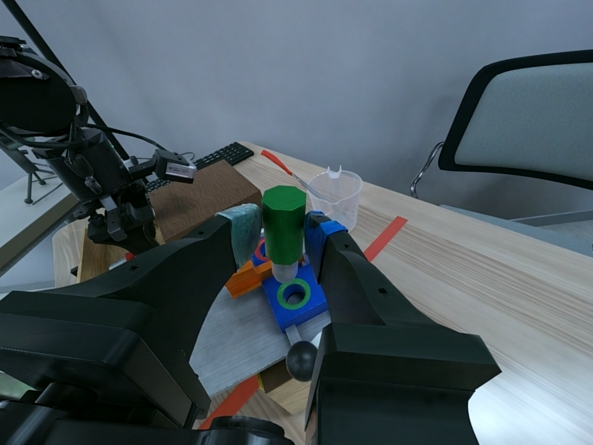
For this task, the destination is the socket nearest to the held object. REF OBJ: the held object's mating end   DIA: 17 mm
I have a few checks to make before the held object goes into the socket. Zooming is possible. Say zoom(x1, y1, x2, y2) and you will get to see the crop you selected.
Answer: zoom(200, 190, 350, 340)
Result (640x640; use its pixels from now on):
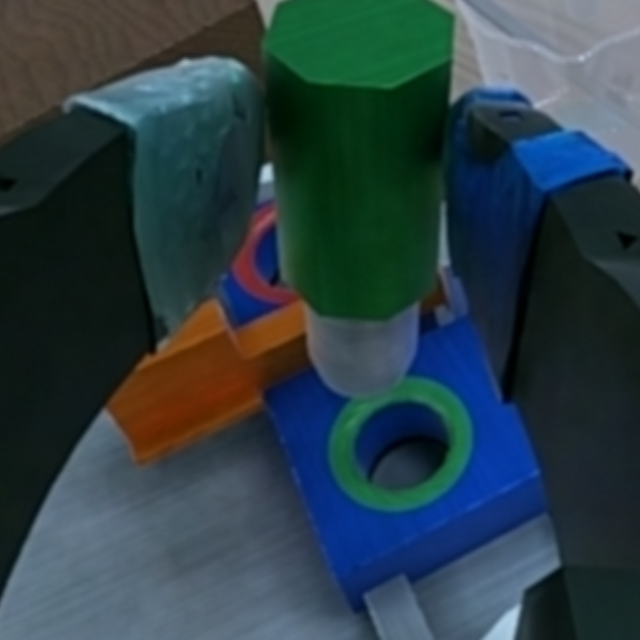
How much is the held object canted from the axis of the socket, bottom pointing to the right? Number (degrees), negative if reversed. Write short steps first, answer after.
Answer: Bottom at (362, 361)
50 mm back along its center line: (361, 117)
If it were straight, that would be at (280, 136)
The difference has a component of 83.2 px to the right
At about 7.98 px/mm, that's 83.2 / 7.98 = 10.4 mm
Its upper end leans asin(10.4 / 50) = 12° that way, so its bottom points to the left
Answer: -12
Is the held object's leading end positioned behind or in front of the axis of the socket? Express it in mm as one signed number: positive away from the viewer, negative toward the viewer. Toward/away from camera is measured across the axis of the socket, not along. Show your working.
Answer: Bottom at (362, 361), socket at (399, 440)
Gap along the axis ≈ 32.2 mm
Pushed straight in, it lands at (399, 460)
Its miss has a component of 18.7 px toward the viewer
Scale that way ≈ 4.88 px/mm
Offset = 18.7 / 4.88 = 3.8 mm
Answer: -3.8
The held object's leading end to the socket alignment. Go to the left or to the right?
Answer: Right
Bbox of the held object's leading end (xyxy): [315, 324, 409, 401]
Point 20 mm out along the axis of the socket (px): (378, 381)
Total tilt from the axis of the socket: 12°
